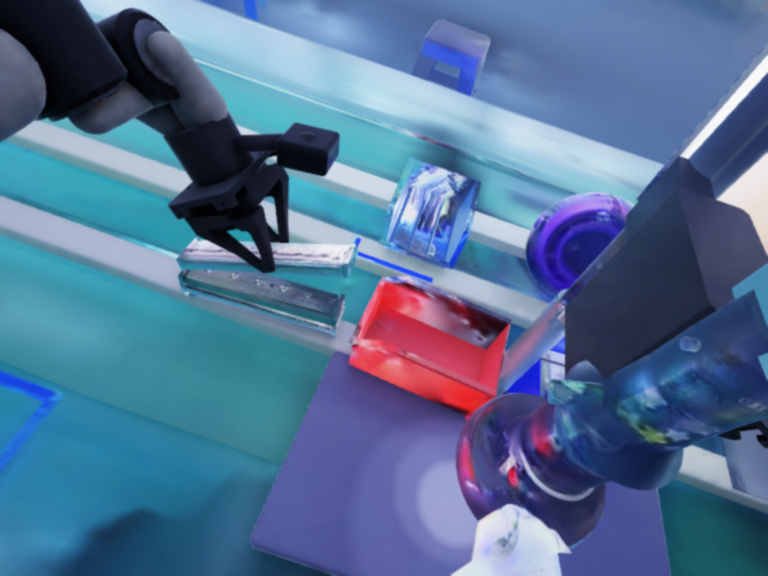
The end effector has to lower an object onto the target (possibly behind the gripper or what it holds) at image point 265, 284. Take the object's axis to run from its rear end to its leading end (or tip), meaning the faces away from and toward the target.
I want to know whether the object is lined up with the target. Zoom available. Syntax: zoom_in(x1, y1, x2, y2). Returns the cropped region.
zoom_in(70, 110, 380, 420)
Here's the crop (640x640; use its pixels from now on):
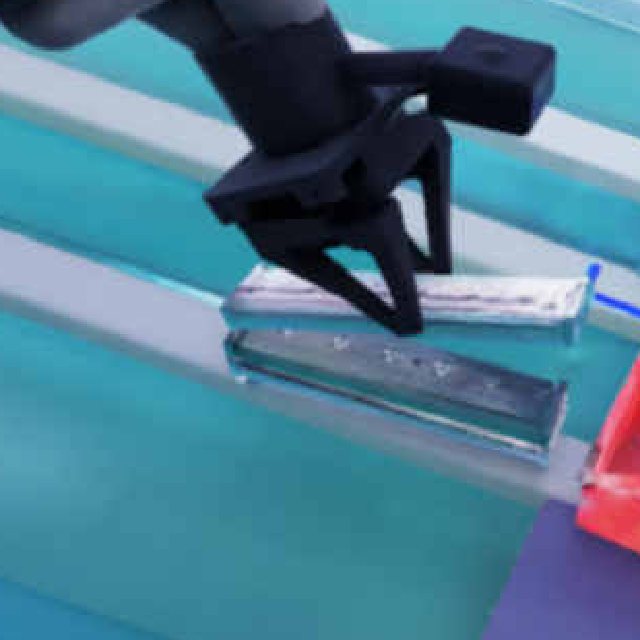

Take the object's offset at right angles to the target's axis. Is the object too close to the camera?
Yes.

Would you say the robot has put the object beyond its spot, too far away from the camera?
No

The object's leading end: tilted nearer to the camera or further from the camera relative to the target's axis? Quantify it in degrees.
14.9° nearer

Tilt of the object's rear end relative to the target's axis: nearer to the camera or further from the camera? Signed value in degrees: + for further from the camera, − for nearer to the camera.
14.9

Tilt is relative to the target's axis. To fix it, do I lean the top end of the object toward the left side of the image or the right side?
Right side

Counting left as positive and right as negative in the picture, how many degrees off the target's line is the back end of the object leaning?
14.6°

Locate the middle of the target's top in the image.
(403, 360)

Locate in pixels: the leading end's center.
(410, 312)

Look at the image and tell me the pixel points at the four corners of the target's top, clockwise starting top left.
(270, 297), (556, 381), (540, 425), (242, 339)

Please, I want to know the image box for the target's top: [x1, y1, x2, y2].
[242, 297, 556, 425]

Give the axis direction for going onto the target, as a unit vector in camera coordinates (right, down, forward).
[-0.20, 0.60, 0.78]

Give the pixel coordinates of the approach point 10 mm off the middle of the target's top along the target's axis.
(403, 350)

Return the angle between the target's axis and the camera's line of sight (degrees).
37.0

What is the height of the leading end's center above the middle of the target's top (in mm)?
55.6

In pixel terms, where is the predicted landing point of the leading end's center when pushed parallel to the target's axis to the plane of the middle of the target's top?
(411, 377)
